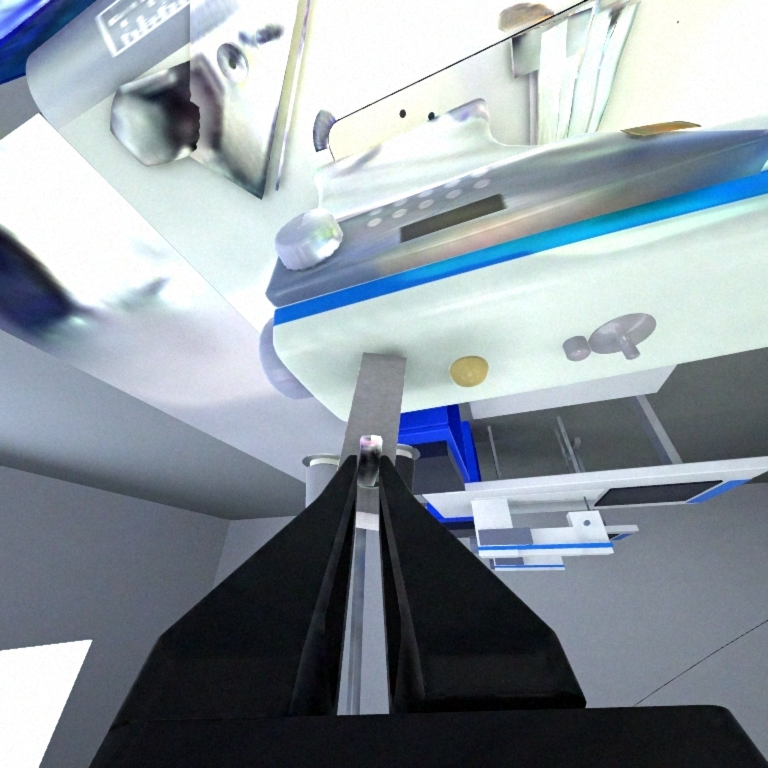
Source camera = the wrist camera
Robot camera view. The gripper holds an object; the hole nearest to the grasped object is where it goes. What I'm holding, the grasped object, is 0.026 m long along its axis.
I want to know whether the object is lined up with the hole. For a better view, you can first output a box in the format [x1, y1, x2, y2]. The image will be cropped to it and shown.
[310, 420, 420, 530]
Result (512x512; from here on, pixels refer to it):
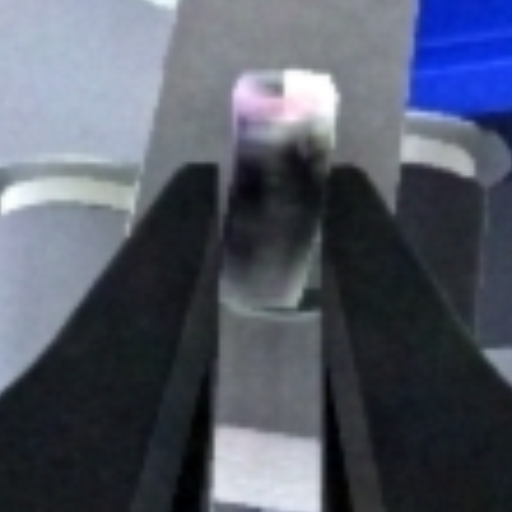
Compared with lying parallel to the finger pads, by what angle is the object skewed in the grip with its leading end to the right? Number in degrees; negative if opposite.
-4
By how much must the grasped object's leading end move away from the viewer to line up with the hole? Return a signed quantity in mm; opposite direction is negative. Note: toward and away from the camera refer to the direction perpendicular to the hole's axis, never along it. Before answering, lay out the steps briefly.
Leading end at (259, 284), hole at (288, 275)
Gap along the axis ≈ 15.6 mm
Pushed straight in, it lands at (256, 333)
Its miss has a component of 60.7 px toward the viewer
Scale that way ≈ 10.67 px/mm
Offset = 60.7 / 10.67 = 5.7 mm
So: 5.7
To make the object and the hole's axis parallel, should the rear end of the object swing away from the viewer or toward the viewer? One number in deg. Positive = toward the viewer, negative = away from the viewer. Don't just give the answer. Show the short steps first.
Leading end at (259, 284)
20 mm back along its center line: (278, 144)
If it were straight, that would be at (264, 205)
The difference has a component of 64.5 px away from the viewer
At about 13.0 px/mm, that's 64.5 / 13.0 = 5.0 mm
Its rear end leans asin(5.0 / 20) = 14° that way, so its leading end points toward the viewer
So: 14
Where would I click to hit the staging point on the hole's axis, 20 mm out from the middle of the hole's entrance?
(297, 204)
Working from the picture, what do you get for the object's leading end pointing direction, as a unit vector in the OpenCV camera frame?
[-0.11, 0.74, 0.66]
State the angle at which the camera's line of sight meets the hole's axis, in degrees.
17 degrees
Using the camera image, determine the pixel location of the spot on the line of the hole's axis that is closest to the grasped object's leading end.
(295, 221)
